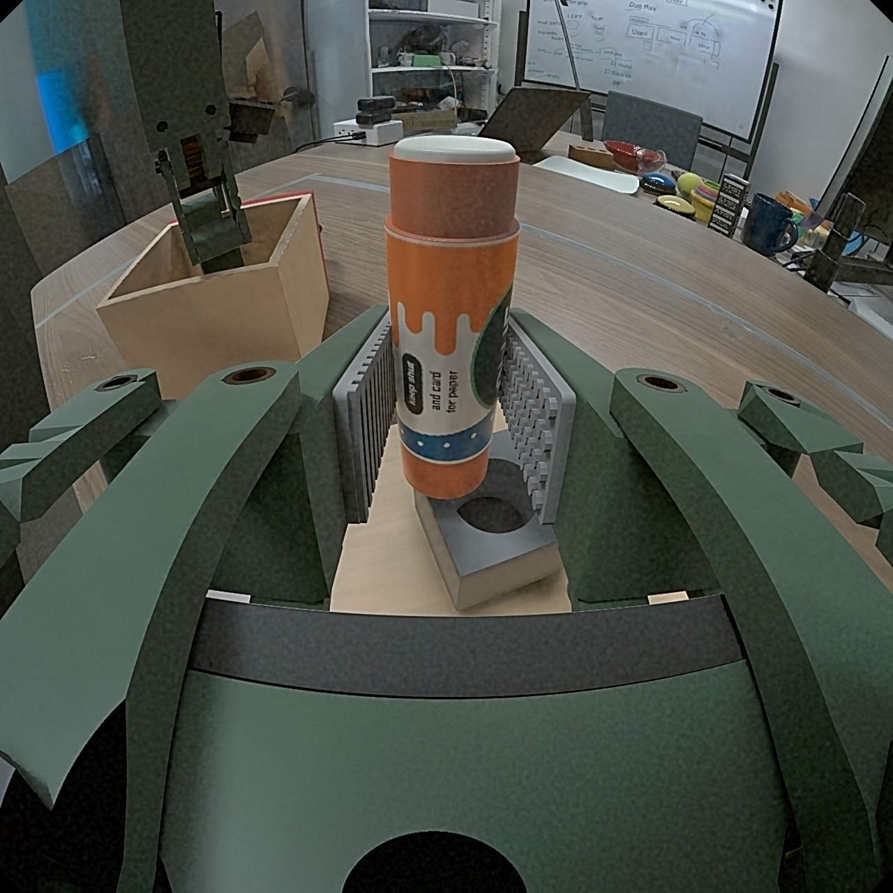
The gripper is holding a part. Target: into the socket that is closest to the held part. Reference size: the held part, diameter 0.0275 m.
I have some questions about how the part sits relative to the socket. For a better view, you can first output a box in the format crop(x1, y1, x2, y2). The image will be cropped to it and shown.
crop(150, 180, 610, 640)
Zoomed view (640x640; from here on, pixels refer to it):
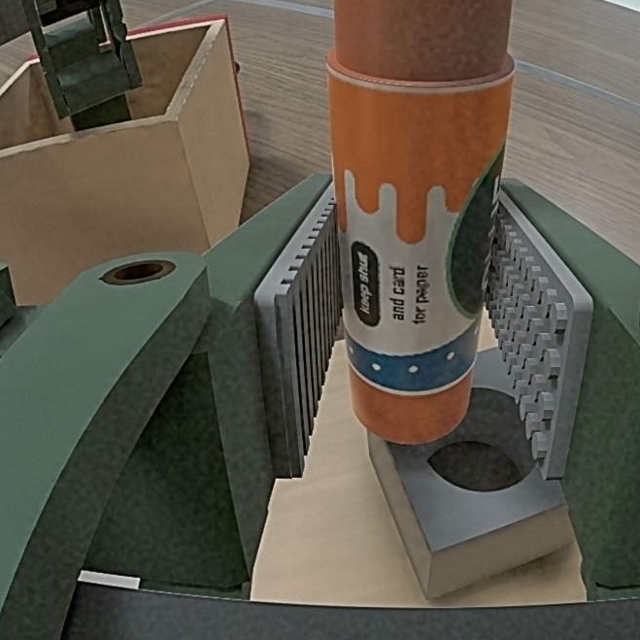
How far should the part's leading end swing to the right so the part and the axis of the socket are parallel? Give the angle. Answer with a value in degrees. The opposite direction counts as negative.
0
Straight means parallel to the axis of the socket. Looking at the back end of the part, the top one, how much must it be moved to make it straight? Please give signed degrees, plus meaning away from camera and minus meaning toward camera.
-4°
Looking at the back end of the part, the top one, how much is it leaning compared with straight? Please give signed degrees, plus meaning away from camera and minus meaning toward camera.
+4°
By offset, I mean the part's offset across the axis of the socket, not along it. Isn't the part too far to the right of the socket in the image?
No
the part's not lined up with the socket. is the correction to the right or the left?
to the right
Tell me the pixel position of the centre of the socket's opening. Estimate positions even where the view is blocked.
(481, 436)
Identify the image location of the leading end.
(409, 396)
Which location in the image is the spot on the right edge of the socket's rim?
(541, 442)
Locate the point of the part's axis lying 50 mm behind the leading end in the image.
(415, 210)
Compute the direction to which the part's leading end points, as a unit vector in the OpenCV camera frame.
[-0.02, 0.66, 0.75]
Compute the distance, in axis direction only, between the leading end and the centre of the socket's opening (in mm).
14.2 mm
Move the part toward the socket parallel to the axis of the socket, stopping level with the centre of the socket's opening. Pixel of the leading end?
(409, 429)
